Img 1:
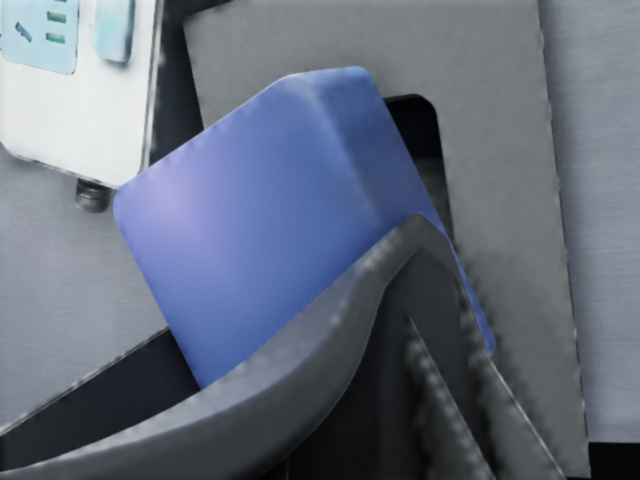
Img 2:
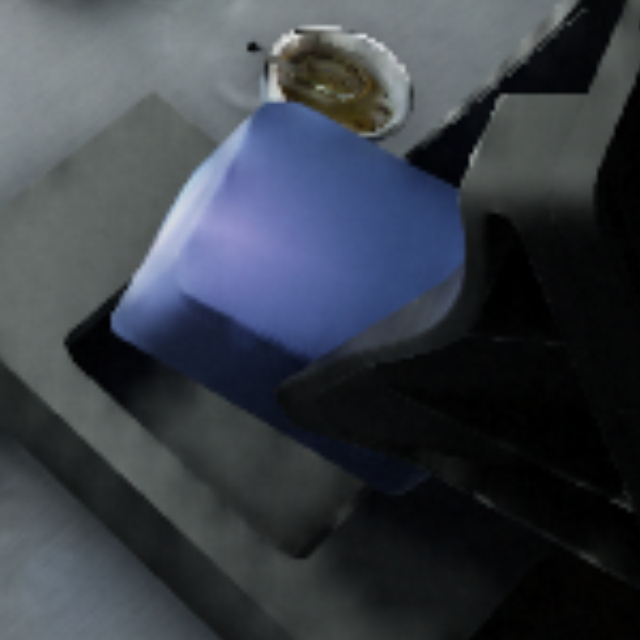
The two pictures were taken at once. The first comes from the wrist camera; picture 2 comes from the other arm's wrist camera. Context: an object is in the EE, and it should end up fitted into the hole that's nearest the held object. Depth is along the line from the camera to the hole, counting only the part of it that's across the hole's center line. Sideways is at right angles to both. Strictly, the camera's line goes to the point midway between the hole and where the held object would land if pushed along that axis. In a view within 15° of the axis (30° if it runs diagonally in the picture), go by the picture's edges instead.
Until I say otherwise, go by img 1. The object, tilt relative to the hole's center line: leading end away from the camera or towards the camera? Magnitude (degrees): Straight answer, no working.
6° towards
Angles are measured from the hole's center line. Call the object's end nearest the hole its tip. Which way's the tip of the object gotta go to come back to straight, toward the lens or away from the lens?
Away
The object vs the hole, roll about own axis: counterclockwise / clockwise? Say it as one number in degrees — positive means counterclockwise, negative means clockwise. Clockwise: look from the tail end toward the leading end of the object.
16
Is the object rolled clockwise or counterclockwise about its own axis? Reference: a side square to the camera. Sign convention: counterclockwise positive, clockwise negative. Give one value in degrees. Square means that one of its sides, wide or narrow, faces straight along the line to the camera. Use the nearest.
-10
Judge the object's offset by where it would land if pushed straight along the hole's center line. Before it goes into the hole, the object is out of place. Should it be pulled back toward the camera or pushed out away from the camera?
Pushed out
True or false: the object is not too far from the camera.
True
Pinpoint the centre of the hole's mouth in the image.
(351, 238)
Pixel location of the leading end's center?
(337, 247)
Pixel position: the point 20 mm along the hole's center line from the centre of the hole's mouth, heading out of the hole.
(325, 254)
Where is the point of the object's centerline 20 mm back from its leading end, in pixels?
(300, 272)
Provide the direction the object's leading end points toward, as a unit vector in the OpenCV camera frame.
[0.45, -0.28, 0.85]
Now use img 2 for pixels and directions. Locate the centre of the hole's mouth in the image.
(243, 383)
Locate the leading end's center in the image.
(292, 323)
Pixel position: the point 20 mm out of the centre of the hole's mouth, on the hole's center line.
(280, 347)
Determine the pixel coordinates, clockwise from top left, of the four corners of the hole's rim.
(53, 344), (197, 222), (437, 423), (296, 569)
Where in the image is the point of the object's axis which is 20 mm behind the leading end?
(334, 289)
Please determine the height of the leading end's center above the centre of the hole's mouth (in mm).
23.3
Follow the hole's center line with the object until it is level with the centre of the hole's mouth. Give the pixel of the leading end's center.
(248, 366)
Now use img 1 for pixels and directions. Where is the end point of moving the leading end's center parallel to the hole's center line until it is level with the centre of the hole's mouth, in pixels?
(366, 229)
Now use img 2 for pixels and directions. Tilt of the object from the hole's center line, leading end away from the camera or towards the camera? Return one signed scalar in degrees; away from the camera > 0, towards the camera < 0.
5
